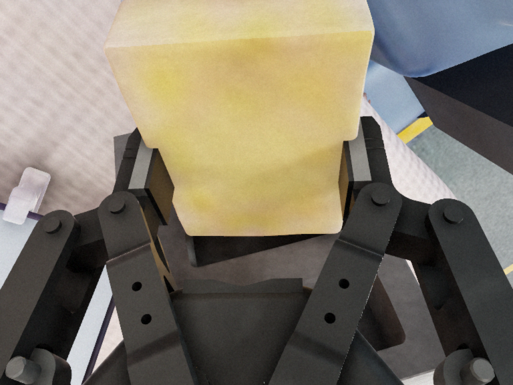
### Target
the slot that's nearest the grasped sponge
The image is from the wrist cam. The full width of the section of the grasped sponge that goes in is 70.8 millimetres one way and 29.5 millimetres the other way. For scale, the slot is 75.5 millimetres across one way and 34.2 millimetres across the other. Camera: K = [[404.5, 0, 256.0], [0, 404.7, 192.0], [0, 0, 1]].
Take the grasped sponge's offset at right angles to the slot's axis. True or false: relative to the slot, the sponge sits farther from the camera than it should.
True
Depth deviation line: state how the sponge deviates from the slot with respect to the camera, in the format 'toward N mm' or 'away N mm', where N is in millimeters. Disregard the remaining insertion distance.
away 3.0 mm
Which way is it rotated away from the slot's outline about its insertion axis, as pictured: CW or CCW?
CW
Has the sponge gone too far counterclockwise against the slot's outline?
No
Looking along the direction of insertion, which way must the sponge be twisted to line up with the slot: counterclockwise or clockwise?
counterclockwise
